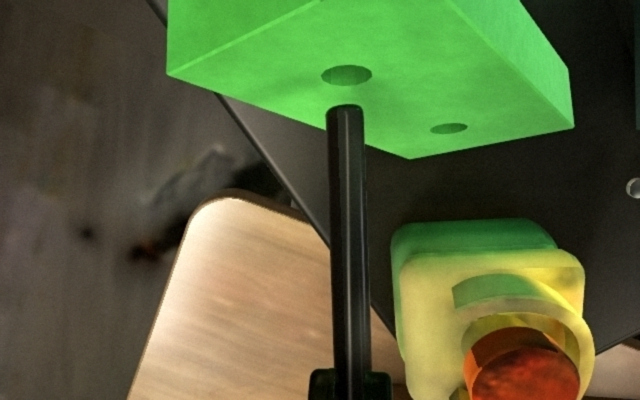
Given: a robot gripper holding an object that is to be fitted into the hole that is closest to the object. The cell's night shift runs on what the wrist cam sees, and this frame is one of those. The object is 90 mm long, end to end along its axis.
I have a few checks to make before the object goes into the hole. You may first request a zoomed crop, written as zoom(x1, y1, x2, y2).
zoom(240, 0, 470, 230)
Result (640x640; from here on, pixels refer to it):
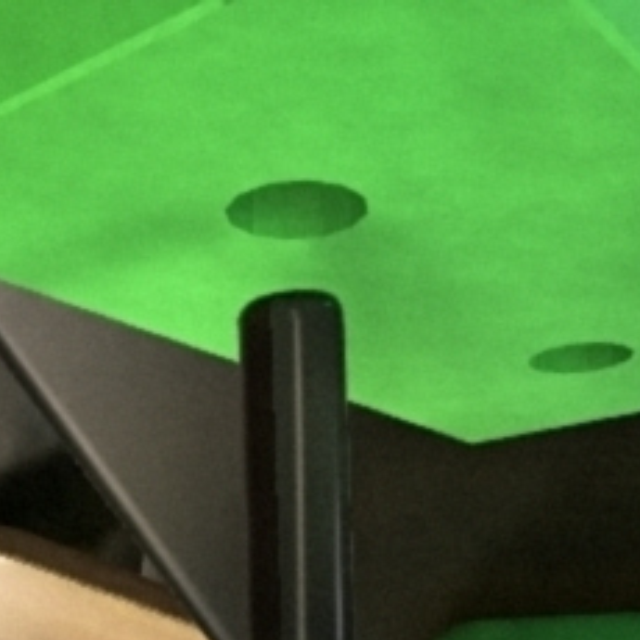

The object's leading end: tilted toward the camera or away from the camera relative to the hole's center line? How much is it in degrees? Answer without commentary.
toward, 9 degrees

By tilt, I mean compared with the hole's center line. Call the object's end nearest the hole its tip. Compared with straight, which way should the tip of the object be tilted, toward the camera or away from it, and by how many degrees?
Away from the camera, 9°

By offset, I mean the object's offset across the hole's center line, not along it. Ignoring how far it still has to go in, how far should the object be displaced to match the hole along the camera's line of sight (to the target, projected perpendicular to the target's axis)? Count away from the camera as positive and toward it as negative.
+2.9 mm

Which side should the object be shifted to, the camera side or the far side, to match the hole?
The far side, 2.9 mm.

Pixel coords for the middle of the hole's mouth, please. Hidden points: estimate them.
(296, 211)

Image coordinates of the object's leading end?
(291, 294)

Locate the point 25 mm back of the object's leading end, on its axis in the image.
(301, 569)

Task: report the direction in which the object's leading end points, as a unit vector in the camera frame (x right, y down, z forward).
[-0.04, -1.00, -0.01]

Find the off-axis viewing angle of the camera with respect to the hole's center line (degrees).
67 degrees

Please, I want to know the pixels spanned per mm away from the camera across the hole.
4.4

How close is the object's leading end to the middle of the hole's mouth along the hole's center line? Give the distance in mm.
9.2 mm

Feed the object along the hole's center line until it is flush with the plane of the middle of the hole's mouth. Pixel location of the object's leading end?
(287, 198)

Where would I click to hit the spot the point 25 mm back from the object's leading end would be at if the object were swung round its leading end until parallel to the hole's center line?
(300, 566)
